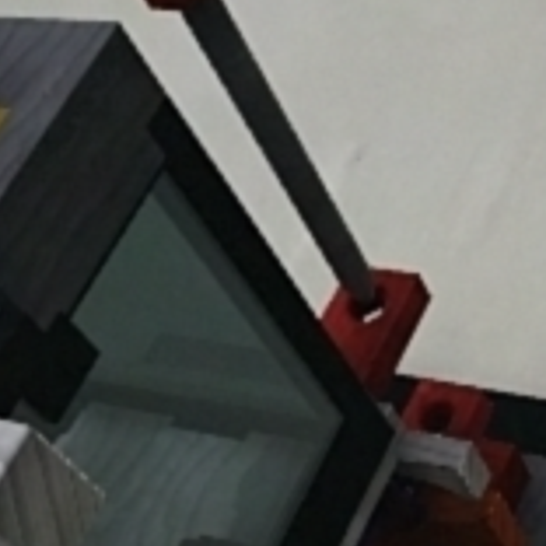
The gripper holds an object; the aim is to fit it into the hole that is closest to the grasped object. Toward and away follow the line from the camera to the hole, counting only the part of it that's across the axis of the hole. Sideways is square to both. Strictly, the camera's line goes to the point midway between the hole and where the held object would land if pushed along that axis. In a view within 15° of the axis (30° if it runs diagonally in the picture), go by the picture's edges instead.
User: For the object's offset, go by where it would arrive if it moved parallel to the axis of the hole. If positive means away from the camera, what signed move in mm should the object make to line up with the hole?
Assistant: +2.2 mm
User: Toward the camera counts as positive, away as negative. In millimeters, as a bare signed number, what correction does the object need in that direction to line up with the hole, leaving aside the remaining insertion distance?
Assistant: -2.2
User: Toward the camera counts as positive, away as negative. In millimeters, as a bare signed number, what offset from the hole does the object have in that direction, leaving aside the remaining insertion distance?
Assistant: 2.2
